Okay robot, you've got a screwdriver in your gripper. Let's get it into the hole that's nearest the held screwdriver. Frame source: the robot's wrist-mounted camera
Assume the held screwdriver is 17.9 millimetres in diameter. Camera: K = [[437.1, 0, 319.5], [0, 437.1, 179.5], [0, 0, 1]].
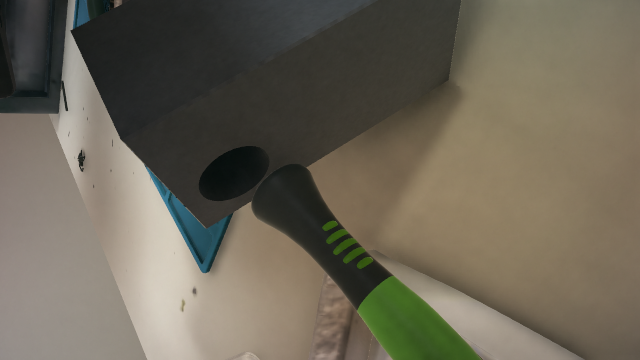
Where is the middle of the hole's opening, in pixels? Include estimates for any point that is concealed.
(235, 174)

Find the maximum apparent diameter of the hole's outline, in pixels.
78 px

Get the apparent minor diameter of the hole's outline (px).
45 px

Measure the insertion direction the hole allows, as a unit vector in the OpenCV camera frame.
[-0.52, -0.70, 0.48]

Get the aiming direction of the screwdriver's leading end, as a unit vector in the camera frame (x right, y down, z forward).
[-0.64, -0.63, 0.45]

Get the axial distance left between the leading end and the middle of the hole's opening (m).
0.0107 m

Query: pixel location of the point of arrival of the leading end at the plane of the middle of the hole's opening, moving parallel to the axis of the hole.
(257, 158)

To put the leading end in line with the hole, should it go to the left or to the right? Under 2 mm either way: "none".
left

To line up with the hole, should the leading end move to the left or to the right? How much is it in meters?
left, 0.0072 m

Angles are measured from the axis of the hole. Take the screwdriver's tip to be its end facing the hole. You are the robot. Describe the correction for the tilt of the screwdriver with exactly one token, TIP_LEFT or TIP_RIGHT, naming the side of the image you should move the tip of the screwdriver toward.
TIP_RIGHT

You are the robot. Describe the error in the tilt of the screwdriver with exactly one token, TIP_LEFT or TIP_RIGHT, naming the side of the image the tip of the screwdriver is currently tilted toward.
TIP_LEFT

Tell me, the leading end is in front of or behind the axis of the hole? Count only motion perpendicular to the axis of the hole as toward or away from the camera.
in front

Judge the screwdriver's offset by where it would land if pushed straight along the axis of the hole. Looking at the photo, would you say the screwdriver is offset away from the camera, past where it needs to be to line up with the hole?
No

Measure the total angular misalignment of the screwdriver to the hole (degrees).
8°
